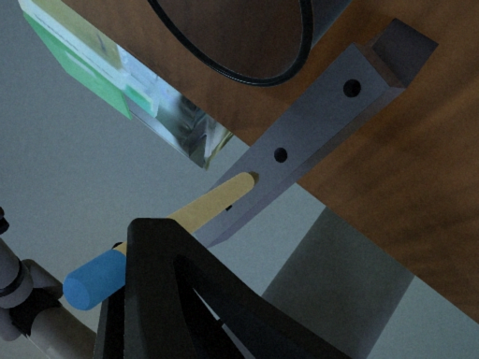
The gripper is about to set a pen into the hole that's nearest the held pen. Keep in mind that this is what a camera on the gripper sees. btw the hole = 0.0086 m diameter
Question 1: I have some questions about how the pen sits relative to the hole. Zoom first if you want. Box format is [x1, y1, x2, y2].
[180, 100, 300, 220]
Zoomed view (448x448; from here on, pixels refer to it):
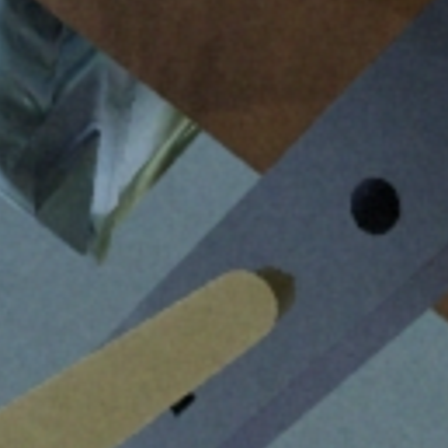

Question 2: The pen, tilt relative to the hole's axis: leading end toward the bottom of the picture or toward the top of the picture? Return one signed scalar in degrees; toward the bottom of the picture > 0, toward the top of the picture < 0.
-8

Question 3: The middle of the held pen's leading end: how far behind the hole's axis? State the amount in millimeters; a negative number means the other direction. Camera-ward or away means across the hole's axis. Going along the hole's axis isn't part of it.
-2.6

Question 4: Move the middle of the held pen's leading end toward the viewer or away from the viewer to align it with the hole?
Away

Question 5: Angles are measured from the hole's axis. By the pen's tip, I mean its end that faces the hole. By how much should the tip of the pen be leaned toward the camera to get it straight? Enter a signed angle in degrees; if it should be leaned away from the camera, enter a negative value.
13°
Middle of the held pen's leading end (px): (290, 279)
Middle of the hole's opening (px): (374, 206)
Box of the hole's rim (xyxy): [350, 177, 400, 235]
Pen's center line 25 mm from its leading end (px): (214, 330)
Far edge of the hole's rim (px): (351, 212)
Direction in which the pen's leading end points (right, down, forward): [0.40, -0.25, 0.88]
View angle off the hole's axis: 33 deg
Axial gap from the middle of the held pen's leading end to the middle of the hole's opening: 28.1 mm
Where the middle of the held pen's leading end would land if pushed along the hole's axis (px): (400, 251)
